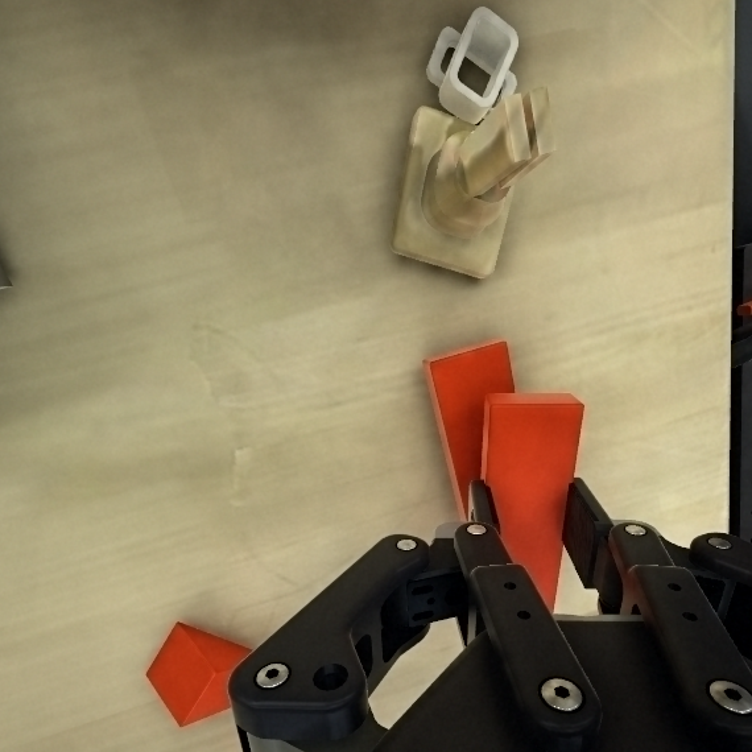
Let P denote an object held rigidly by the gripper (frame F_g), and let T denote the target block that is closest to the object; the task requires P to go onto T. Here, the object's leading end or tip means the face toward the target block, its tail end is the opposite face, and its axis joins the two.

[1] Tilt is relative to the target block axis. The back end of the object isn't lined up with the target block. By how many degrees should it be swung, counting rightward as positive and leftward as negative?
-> +12°
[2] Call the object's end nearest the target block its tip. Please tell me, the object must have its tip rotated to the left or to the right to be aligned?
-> To the left.
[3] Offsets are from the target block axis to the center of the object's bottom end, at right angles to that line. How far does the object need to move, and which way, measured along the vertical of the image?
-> 13.6 mm toward the top
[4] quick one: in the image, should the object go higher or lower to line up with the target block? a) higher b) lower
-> a
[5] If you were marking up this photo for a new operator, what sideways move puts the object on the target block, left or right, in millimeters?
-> Left, 6.4 mm
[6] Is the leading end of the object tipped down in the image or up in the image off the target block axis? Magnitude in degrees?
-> 6 degrees up
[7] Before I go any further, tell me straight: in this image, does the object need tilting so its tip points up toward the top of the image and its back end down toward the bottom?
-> No
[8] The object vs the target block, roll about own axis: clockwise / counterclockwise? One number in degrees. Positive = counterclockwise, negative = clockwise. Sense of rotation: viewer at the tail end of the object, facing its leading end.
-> -13
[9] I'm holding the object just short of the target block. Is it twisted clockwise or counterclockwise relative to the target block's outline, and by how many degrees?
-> Clockwise, 13 degrees.
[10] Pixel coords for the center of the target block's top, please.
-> (492, 465)
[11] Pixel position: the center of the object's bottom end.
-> (517, 508)
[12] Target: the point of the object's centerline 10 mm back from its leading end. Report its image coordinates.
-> (522, 521)
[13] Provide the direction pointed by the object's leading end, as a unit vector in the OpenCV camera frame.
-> [0.00, -0.44, 0.90]
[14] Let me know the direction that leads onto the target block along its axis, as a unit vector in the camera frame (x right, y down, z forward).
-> [-0.20, -0.33, 0.92]
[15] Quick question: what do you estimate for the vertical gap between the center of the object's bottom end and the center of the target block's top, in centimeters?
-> 1.22
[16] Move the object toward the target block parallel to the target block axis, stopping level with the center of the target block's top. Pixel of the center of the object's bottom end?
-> (505, 497)
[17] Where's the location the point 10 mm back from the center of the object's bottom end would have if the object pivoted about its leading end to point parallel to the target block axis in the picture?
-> (528, 518)
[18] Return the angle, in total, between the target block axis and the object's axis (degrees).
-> 13
